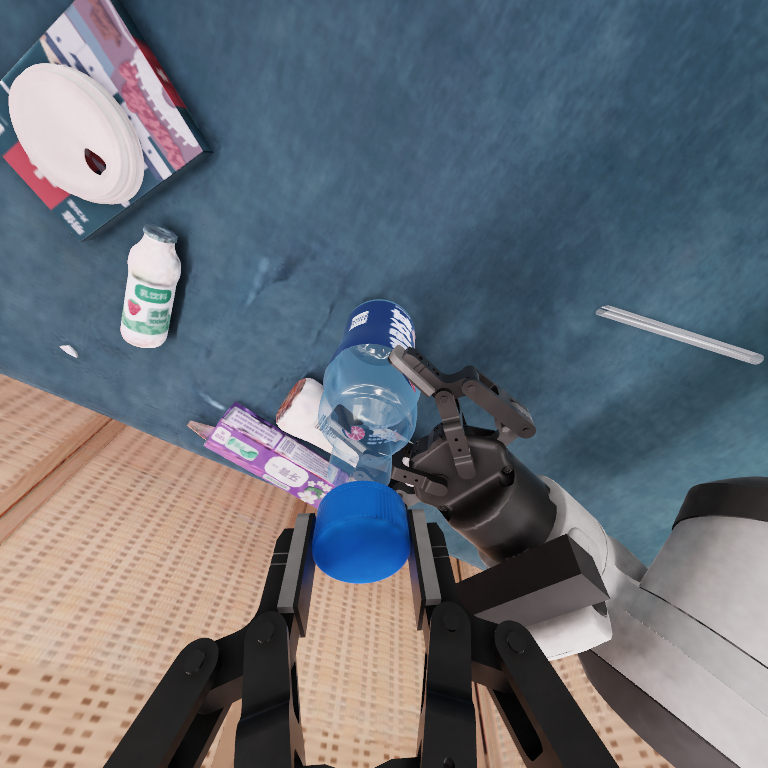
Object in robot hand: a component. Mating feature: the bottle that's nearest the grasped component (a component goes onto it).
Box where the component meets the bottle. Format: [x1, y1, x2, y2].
[250, 390, 460, 600]
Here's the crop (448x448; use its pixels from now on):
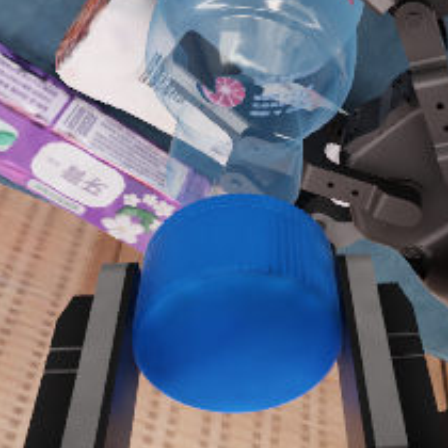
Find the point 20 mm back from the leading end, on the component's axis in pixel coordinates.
x=237, y=349
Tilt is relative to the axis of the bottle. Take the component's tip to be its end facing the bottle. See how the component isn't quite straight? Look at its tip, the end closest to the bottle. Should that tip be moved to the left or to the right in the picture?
Right
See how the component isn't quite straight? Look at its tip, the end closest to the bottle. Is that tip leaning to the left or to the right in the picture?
Left
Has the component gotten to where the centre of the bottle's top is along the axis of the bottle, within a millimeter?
No
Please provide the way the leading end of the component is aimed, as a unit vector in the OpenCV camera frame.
[-0.05, -0.43, 0.90]
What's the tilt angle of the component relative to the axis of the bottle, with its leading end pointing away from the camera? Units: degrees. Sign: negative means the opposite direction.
9
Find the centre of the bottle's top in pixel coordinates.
x=232, y=183
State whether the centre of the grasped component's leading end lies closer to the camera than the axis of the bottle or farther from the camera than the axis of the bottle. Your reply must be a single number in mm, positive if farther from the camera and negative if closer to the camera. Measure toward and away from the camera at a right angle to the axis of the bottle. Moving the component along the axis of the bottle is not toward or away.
-3.3
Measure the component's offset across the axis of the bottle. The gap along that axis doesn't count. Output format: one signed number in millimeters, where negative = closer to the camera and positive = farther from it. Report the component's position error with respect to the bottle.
-3.3
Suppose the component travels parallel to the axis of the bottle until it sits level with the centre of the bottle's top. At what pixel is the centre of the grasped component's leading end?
x=249, y=176
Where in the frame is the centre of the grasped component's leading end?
x=239, y=265
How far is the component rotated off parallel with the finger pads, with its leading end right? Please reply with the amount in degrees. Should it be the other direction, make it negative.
0
